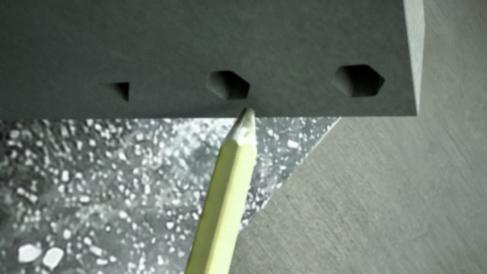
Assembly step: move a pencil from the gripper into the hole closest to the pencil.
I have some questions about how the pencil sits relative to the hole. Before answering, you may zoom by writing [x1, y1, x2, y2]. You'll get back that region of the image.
[120, 20, 370, 270]
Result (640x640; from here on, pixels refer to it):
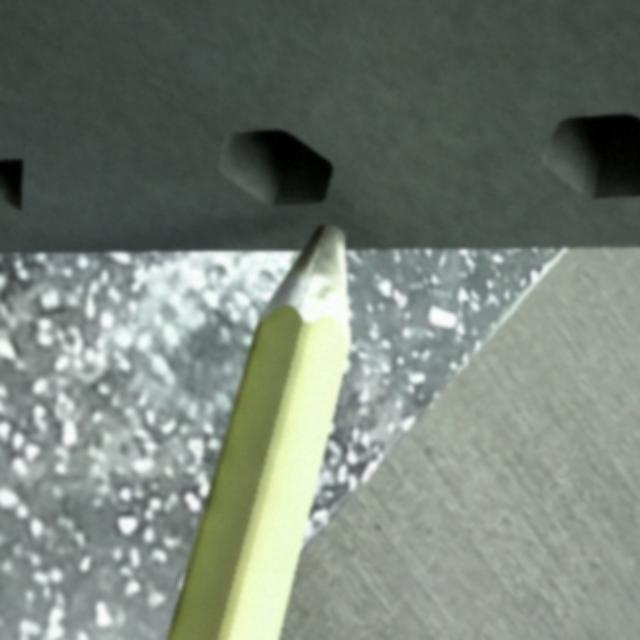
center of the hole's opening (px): x=275, y=168
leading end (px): x=331, y=229
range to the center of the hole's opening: 11.7 cm
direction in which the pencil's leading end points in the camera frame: [0.22, -0.83, 0.52]
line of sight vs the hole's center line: 53.2°
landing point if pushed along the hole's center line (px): x=337, y=206
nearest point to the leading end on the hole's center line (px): x=268, y=191
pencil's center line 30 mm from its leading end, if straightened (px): x=238, y=558
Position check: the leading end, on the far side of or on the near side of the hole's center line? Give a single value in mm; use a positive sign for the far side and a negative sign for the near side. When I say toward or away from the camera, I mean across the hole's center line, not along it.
2.6
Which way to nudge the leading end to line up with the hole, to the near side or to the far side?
near side
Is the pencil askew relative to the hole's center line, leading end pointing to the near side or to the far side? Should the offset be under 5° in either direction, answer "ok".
ok
